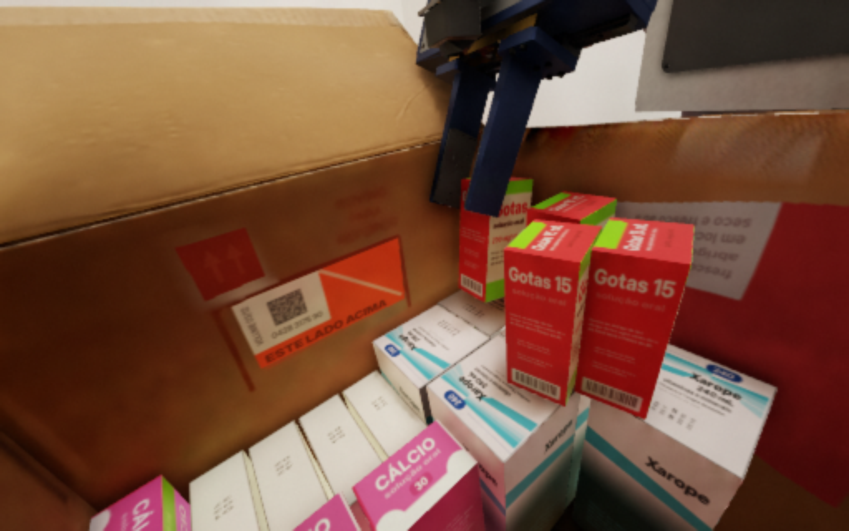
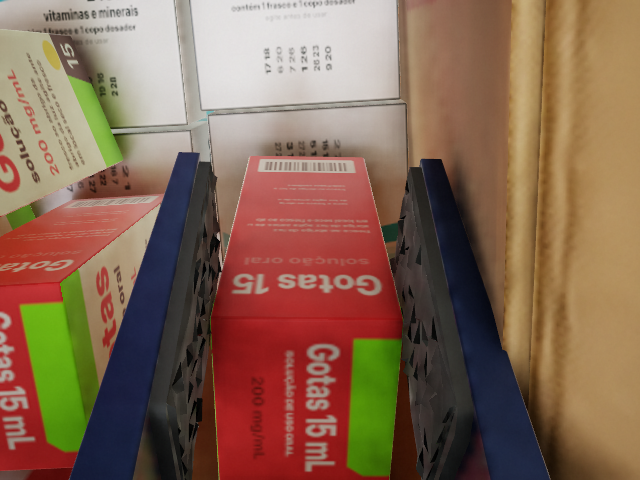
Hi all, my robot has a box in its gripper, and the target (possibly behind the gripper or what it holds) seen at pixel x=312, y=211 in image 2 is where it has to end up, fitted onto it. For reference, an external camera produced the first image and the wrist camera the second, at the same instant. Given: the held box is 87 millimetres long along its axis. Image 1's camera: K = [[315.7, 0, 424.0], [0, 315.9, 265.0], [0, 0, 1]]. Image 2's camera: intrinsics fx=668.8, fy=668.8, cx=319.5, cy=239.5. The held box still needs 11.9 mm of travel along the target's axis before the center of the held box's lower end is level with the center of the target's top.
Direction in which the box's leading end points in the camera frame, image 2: [-0.02, -0.43, 0.90]
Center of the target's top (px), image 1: (489, 300)
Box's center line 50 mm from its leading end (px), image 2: (305, 304)
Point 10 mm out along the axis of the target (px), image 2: (311, 218)
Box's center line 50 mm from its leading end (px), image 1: (493, 229)
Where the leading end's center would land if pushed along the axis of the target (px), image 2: (307, 210)
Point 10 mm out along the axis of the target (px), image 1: (488, 290)
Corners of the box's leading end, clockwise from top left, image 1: (458, 287), (493, 277), (522, 291), (485, 303)
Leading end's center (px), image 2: (305, 218)
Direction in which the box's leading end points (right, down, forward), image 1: [0.01, 0.94, 0.35]
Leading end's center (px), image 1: (489, 289)
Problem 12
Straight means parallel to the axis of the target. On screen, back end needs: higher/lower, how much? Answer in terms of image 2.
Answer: Higher, 10.5°
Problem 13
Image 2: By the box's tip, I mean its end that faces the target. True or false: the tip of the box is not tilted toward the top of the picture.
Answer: False
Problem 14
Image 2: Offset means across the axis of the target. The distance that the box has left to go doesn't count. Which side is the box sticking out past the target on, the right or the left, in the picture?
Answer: left
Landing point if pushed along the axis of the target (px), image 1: (490, 301)
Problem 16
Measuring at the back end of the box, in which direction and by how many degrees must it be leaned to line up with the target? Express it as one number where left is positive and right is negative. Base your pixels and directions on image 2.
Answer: +2.7°
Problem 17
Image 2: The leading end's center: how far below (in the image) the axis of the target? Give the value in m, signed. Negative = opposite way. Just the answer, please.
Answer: 0.000
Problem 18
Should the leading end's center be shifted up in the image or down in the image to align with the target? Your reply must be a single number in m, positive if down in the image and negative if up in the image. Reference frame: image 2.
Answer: 0.000
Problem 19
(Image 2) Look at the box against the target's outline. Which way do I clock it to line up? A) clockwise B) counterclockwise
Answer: B
